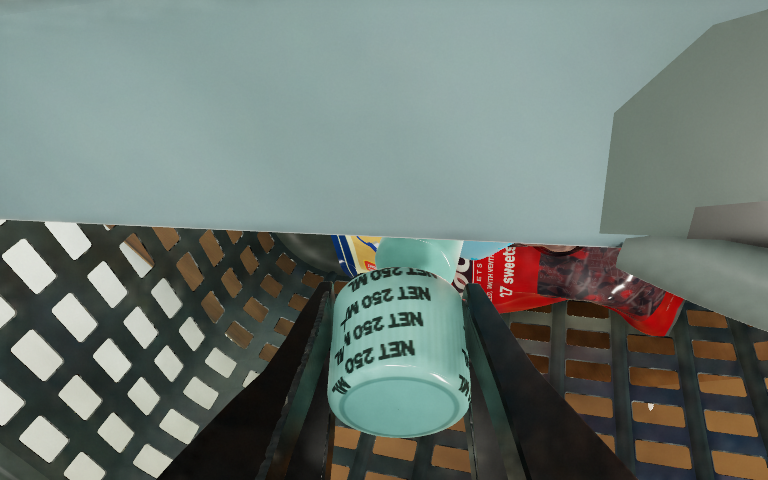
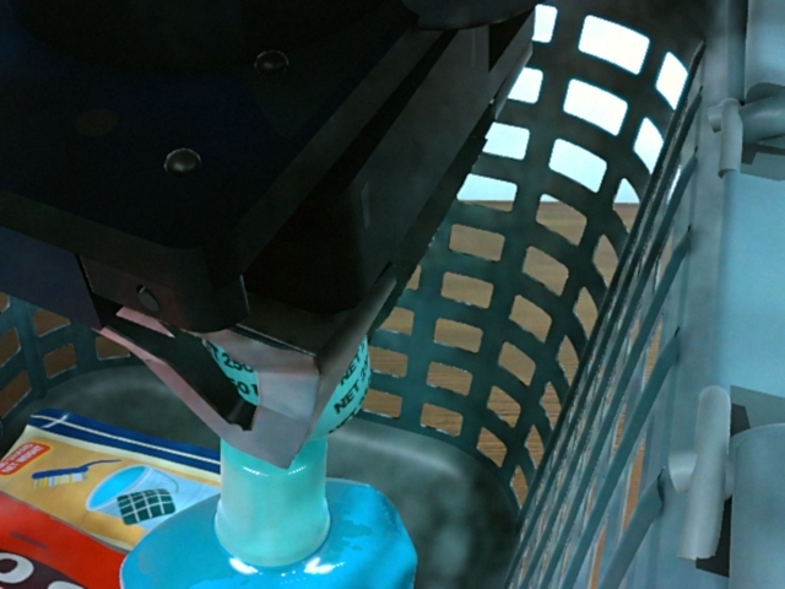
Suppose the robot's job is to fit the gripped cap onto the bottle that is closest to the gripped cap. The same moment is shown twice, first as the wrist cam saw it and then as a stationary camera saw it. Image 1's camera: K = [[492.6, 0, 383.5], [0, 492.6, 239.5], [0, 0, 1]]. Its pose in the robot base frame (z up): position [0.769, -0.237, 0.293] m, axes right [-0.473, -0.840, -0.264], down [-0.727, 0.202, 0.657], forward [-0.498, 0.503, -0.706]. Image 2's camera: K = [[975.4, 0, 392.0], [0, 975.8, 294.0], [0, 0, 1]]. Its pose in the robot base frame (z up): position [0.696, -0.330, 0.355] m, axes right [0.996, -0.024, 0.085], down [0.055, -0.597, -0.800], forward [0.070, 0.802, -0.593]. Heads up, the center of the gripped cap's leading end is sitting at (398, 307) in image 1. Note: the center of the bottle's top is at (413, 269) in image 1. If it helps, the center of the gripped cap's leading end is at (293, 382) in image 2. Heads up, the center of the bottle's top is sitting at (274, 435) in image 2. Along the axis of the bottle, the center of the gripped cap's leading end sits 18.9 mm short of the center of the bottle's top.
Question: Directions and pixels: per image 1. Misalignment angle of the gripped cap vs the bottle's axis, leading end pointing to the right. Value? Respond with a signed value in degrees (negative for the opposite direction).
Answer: -14

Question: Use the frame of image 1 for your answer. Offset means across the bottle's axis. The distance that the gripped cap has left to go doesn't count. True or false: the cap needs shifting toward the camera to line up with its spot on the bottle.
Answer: False

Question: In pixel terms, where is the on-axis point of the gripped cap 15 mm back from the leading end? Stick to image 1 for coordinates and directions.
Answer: (398, 357)

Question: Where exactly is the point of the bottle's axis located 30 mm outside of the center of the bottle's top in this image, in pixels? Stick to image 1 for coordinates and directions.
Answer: (386, 353)

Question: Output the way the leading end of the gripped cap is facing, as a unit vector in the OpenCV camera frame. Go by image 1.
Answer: [0.02, -0.68, 0.73]

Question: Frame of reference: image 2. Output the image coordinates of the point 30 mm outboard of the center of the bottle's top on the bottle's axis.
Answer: (276, 333)

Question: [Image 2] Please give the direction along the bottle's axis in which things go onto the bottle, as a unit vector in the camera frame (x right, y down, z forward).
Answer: [-0.09, 0.80, 0.59]

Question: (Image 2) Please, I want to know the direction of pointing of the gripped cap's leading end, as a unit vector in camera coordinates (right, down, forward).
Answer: [0.03, 0.66, 0.75]

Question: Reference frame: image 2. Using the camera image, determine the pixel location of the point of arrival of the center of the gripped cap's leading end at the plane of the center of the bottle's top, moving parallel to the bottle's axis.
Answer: (291, 444)

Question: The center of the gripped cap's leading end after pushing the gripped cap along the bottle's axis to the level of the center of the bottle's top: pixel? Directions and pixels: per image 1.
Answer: (414, 258)

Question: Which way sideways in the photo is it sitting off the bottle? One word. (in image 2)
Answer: right

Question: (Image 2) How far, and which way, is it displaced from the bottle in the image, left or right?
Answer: 4.0 mm right
